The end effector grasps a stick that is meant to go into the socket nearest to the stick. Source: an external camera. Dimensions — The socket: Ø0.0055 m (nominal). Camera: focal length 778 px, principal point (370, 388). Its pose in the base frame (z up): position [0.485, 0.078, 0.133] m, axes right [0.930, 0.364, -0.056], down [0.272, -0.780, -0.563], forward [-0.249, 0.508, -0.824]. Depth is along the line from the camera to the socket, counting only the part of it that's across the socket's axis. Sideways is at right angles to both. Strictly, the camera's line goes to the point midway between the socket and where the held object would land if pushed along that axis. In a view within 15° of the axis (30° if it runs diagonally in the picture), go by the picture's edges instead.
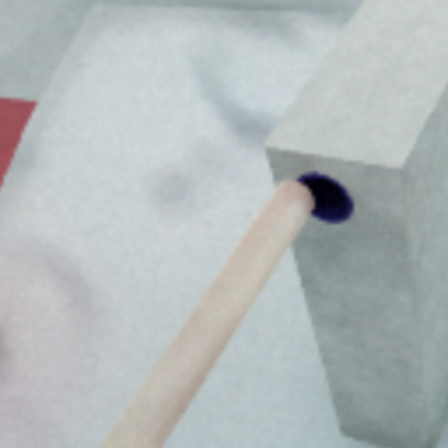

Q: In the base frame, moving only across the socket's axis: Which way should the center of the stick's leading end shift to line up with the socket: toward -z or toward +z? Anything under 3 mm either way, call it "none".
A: none

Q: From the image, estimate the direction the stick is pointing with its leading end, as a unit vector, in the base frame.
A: [0.01, 1.00, -0.01]

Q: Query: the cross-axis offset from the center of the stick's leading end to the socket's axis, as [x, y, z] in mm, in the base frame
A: [1.9, 0.0, -1.6]

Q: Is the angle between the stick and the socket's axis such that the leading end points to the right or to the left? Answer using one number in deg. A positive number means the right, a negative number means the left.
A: 1

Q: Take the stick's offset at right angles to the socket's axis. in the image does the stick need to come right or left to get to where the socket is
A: right

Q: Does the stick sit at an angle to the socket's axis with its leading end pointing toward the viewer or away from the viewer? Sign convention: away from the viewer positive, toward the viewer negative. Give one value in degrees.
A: 0

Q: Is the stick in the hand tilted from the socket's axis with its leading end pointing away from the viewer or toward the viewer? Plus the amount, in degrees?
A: 0 deg

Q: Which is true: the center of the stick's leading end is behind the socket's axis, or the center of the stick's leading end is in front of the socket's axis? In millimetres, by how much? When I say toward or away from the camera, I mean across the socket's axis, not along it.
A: 0 mm

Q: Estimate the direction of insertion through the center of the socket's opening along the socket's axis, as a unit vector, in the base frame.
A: [0.00, 1.00, 0.00]
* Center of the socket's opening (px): (323, 198)
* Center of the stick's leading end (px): (297, 194)
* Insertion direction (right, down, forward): [0.36, -0.78, 0.51]
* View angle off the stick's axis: 50 deg
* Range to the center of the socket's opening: 8.3 cm
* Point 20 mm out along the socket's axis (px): (236, 343)
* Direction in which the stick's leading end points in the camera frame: [0.37, -0.77, 0.51]
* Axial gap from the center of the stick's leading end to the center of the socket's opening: 2 mm
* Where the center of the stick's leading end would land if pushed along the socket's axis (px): (304, 182)
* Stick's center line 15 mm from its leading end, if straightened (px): (230, 301)
